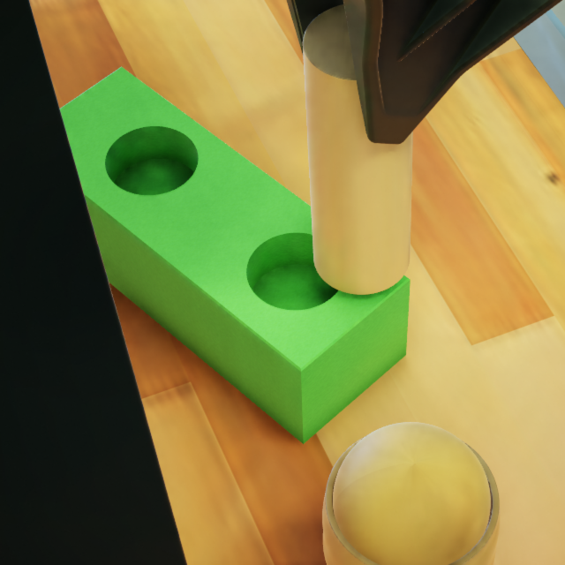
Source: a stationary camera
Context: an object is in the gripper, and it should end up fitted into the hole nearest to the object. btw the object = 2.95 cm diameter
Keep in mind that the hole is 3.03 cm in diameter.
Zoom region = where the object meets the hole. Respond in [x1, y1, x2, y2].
[225, 50, 565, 390]
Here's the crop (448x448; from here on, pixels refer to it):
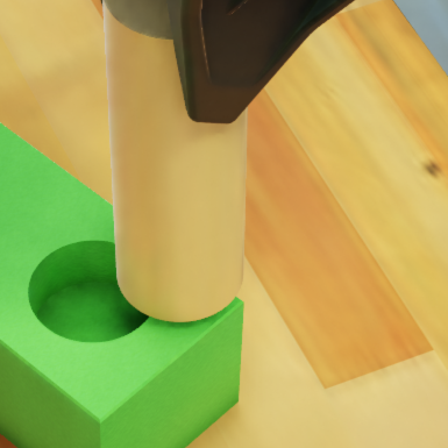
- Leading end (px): [180, 271]
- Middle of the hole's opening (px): [93, 290]
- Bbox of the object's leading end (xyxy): [116, 223, 243, 322]
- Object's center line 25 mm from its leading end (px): [179, 201]
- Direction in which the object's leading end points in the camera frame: [0.05, 0.62, 0.79]
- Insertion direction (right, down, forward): [0.03, 0.61, 0.79]
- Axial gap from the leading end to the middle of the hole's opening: 0.002 m
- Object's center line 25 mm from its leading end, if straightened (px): [181, 201]
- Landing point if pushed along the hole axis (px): [179, 278]

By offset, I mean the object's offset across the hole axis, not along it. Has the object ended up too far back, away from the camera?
Yes

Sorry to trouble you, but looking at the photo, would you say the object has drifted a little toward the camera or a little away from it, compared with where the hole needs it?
away

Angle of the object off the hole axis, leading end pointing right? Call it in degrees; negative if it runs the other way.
1.1
